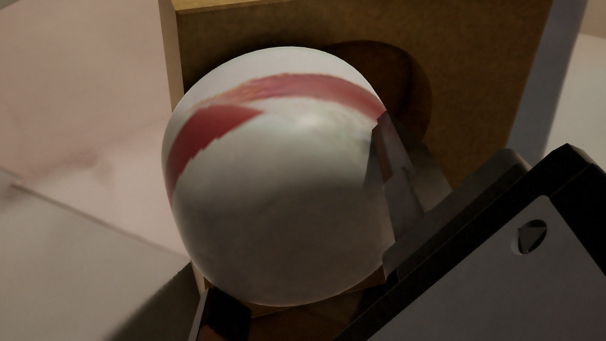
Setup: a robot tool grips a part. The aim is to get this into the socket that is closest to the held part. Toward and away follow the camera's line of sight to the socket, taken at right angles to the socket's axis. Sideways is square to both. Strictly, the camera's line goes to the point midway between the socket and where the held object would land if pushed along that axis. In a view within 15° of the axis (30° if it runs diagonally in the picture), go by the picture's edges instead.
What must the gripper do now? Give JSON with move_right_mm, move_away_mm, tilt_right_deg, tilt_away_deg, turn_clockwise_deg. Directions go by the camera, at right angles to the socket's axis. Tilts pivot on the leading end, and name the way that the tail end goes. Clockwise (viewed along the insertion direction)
{"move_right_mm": 22.1, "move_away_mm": 17.9, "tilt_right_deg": 2, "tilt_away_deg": 3, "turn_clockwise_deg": 0}
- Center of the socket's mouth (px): (338, 134)
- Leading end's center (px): (274, 146)
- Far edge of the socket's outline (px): (368, 194)
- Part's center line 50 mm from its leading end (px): (317, 248)
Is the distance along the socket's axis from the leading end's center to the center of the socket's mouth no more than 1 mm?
No
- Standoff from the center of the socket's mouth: 8 mm
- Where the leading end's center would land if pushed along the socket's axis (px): (267, 131)
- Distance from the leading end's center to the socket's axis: 28 mm
